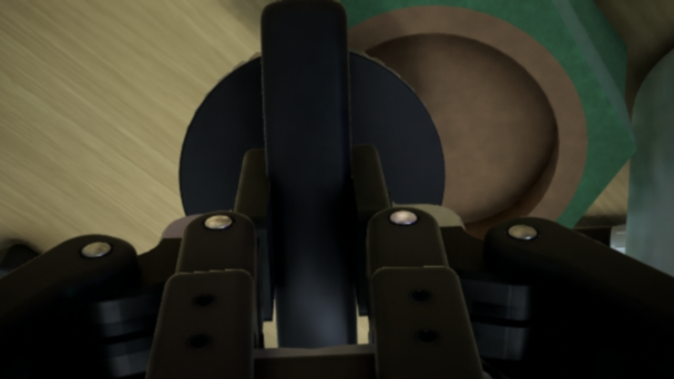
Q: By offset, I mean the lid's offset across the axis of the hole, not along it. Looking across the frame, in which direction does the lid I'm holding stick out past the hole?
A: To the left.

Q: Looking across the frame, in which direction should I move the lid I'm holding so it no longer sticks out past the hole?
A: To the right.

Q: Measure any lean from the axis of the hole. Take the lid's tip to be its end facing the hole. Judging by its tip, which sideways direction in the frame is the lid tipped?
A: Left

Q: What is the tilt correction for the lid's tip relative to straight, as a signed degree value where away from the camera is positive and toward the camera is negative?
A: -20°

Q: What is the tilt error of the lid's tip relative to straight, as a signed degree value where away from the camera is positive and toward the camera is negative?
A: +20°

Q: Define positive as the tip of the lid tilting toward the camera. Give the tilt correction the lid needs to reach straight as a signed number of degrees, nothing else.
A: 20
